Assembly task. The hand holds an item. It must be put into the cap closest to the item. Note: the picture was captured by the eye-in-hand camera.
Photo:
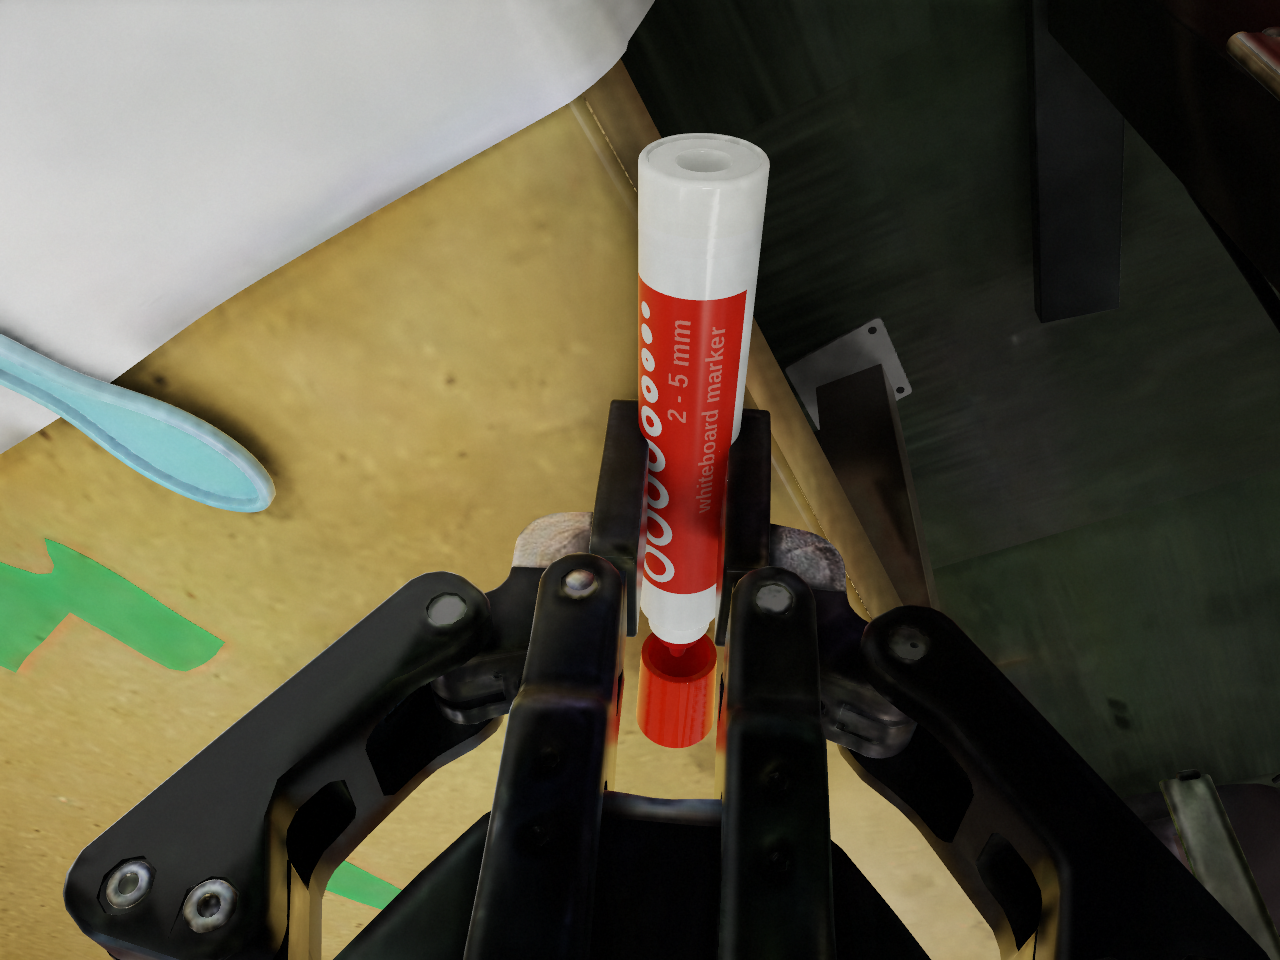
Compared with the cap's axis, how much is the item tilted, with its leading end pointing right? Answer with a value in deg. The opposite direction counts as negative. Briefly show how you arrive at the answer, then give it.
Leading end at x=677, y=650
50 mm back along its center line: x=686, y=473
If it were straight, that would be at x=689, y=471
The difference has a component of 2.0 px left
At about 5.58 px/mm, that's 2.0 / 5.58 = 0.4 mm
Its rear end leans asin(0.4 / 50) = 0° that way
So: 0
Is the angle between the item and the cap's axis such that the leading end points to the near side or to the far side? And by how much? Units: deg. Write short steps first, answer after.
If it were straight, the item would be seen about 40° from end-on
It's seen about 39° from end-on
Its rear end leans 40 - 39 = 1° to the near side, so its leading end points to the far side
So: far side, 1°
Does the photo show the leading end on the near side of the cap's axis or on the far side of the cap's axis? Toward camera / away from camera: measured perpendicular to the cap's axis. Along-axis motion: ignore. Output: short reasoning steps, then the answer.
Leading end at x=677, y=650, cap at x=679, y=652
Gap along the axis ≈ 2.8 mm
Pushed straight in, it lands at x=676, y=659
Its miss has a component of 7.1 px to the near side
Scale that way ≈ 3.63 px/mm
Offset = 7.1 / 3.63 = 2.0 mm
So: near side
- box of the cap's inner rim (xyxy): [648, 628, 710, 677]
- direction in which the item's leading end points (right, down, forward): [-0.01, 0.76, 0.66]
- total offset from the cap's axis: 2.0 mm
